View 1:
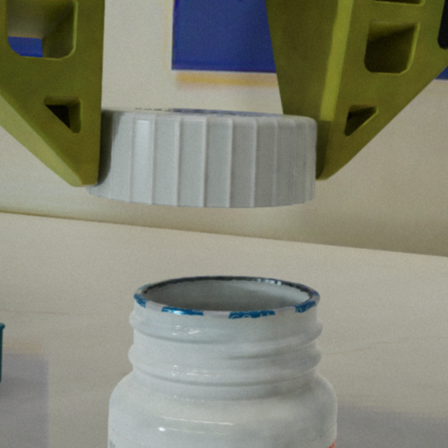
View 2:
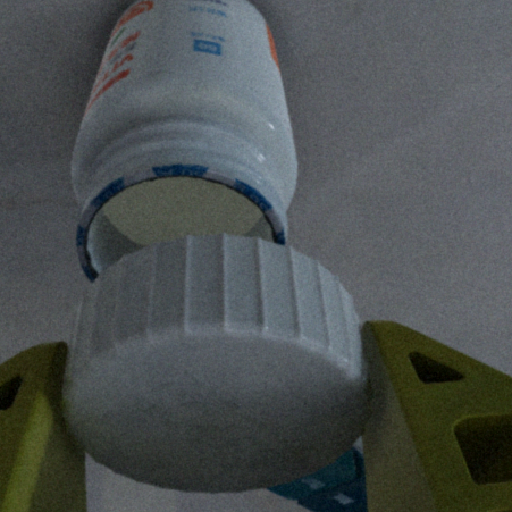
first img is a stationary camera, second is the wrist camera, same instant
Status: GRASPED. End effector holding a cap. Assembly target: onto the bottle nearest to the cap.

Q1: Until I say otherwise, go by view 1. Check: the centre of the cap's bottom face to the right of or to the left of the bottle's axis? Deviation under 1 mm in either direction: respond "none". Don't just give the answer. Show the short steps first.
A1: Leading end at (202, 193), bottle at (228, 292)
Gap along the axis ≈ 19.1 mm
Pushed straight on, it lands at (200, 294)
Its miss has a component of 28.2 px left
Scale that way ≈ 5.3 px/mm
Offset = 28.2 / 5.3 = 5.3 mm
=> left
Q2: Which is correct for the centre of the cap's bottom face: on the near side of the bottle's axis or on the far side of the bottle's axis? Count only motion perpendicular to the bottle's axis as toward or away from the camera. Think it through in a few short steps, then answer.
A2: View 1: leading end at (202, 193), bottle at (228, 292)
View 2: leading end at (216, 340), bottle at (180, 254)
Let g be the gap along the axis, d the offset away from view 1's camera, and s the offset to the right in view 1
s ≈ -5.3 mm
In view 1 it looks 18.3 mm out along the axis: 0.98 g + 0.2 d = 18.3
In view 2 it looks 12.4 mm out along the axis: 0.69 g + 0.71 d - 0.15 s = 12.4
Solving: g = 19.1 mm, d = -2.2 mm
=> near side
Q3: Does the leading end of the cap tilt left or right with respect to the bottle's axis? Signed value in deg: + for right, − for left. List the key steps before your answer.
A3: Leading end at (202, 193)
10 mm back along its center line: (204, 140)
If it were straight, that would be at (203, 140)
The difference has a component of 0.7 px right
At about 5.43 px/mm, that's 0.7 / 5.43 = 0.1 mm
Its back end leans asin(0.1 / 10) = 1° that way, so its leading end points left
=> -1
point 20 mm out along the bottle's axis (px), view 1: (231, 188)
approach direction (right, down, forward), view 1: [-0.04, 0.99, 0.09]
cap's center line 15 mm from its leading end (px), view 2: (217, 428)
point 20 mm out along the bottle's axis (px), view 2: (177, 348)
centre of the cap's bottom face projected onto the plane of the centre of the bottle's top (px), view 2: (214, 250)
